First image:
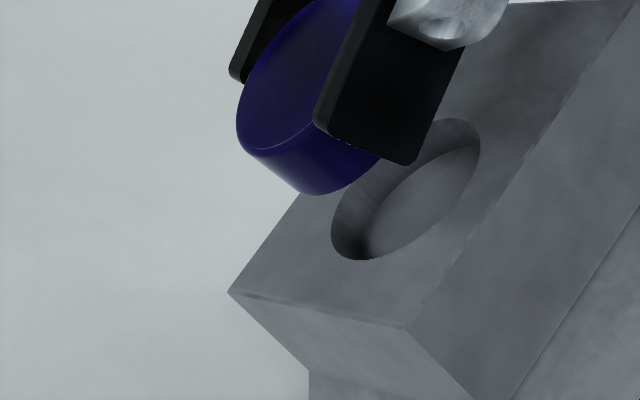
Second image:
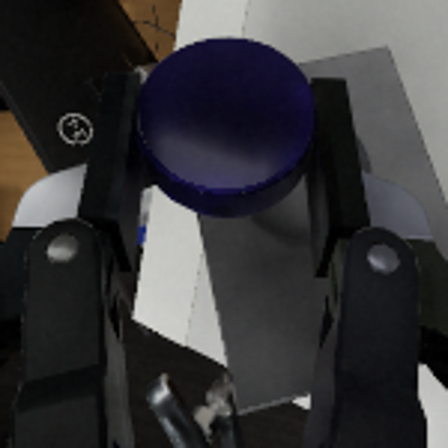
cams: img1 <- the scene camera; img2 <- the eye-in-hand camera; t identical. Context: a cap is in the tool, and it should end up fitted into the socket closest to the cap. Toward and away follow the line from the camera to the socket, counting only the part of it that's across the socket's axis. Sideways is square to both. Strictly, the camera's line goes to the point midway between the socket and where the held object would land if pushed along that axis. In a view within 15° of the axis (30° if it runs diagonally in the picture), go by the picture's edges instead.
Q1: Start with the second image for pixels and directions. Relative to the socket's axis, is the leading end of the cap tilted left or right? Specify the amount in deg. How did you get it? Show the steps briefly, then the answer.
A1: Leading end at (225, 137)
10 mm back along its center line: (226, 118)
If it were straight, that would be at (227, 125)
The difference has a component of 1.1 px left
At about 4.41 px/mm, that's 1.1 / 4.41 = 0.2 mm
Its back end leans asin(0.2 / 10) = 1° that way, so its leading end points right
Final answer: right, 1°
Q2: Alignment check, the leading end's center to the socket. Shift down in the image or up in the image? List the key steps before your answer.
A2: Leading end at (225, 137), socket at (301, 171)
Gap along the axis ≈ 33.2 mm
Pushed straight in, it lands at (222, 168)
Its miss has a component of 2.4 px up in the image
Scale that way ≈ 3.26 px/mm
Offset = 2.4 / 3.26 = 0.7 mm
Final answer: down
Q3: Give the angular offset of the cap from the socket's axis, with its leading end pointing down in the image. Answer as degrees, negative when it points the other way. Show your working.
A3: Leading end at (225, 137)
10 mm back along its center line: (226, 118)
If it were straight, that would be at (227, 125)
The difference has a component of 6.9 px up in the image
At about 4.22 px/mm, that's 6.9 / 4.22 = 1.6 mm
Its back end leans asin(1.6 / 10) = 9° that way, so its leading end points down in the image
Final answer: 9
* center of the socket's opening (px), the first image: (403, 188)
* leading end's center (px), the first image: (355, 113)
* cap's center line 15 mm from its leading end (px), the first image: (302, 73)
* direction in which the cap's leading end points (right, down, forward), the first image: [0.72, 0.51, 0.48]
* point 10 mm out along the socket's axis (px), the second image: (307, 163)
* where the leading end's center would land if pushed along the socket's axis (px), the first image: (451, 216)
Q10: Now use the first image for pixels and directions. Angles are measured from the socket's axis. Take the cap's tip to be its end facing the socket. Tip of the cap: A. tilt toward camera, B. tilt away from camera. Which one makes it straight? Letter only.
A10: A
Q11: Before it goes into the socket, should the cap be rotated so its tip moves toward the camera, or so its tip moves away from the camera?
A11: It should be rotated so its tip moves toward the camera.
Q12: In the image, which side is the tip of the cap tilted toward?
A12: Right
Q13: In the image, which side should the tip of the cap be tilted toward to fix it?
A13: Left
